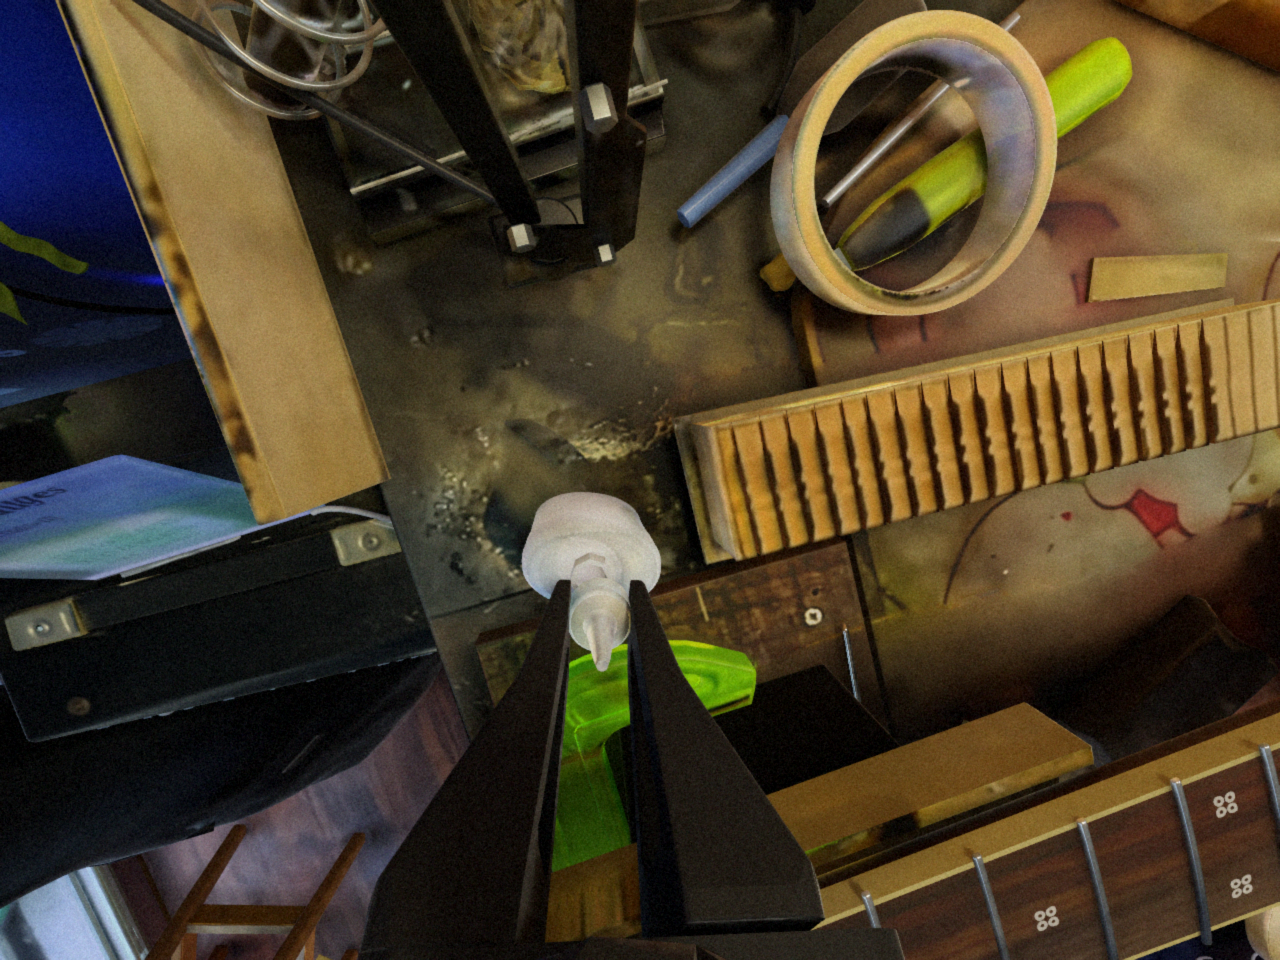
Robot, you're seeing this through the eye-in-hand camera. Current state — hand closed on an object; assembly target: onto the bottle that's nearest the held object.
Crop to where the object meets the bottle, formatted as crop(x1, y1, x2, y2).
crop(520, 510, 680, 670)
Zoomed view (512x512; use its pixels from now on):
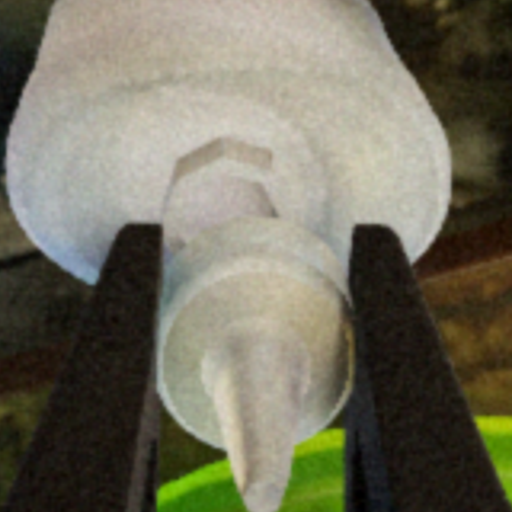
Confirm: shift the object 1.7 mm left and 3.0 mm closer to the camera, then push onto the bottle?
Yes. It's already straight, so go ahead.
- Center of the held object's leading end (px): [254, 311]
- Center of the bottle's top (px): [228, 223]
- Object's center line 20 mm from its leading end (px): [258, 405]
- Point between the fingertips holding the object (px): [256, 264]
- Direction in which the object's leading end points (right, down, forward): [-0.09, -0.12, 0.99]
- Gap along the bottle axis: 15.1 mm
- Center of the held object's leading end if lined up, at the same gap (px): [231, 278]
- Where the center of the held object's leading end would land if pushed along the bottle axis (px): [249, 253]
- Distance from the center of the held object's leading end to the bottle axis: 3.4 mm
